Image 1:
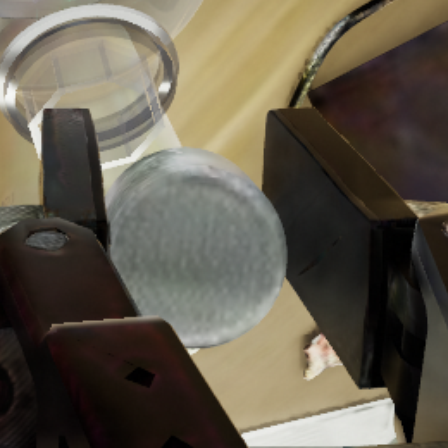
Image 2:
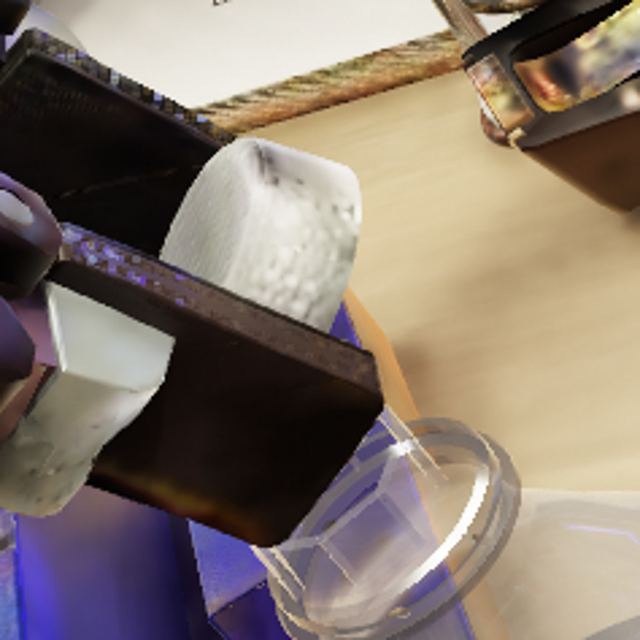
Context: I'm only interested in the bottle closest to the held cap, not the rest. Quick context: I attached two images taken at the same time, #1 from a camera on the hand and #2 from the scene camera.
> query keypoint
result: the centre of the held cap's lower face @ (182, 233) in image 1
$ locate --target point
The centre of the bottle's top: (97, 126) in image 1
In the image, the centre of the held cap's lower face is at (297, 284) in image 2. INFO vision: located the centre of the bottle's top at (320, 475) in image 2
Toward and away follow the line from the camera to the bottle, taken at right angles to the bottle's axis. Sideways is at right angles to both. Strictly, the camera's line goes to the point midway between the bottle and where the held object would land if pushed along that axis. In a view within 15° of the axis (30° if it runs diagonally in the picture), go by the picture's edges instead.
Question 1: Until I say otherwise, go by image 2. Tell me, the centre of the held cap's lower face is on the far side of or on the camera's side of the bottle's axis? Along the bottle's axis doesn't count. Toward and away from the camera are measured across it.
far side
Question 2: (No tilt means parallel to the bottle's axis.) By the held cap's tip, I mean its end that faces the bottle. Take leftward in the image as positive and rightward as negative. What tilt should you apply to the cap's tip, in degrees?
29.3°
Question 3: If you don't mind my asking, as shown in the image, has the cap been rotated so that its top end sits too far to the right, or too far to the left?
Its top end sits 29.3° too far to the left.
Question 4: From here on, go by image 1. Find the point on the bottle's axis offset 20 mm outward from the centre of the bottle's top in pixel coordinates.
(125, 234)
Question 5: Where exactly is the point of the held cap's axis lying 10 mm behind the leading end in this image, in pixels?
(197, 263)
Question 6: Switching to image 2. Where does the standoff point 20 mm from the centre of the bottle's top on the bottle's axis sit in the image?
(210, 342)
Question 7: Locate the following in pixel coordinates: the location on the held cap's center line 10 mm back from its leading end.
(210, 252)
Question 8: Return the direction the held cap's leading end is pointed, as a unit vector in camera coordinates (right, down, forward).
[0.84, 0.32, 0.43]
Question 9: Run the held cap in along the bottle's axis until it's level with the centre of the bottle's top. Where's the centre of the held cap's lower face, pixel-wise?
(373, 381)
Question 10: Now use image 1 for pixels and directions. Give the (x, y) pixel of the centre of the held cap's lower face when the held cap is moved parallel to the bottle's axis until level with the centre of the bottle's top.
(159, 157)
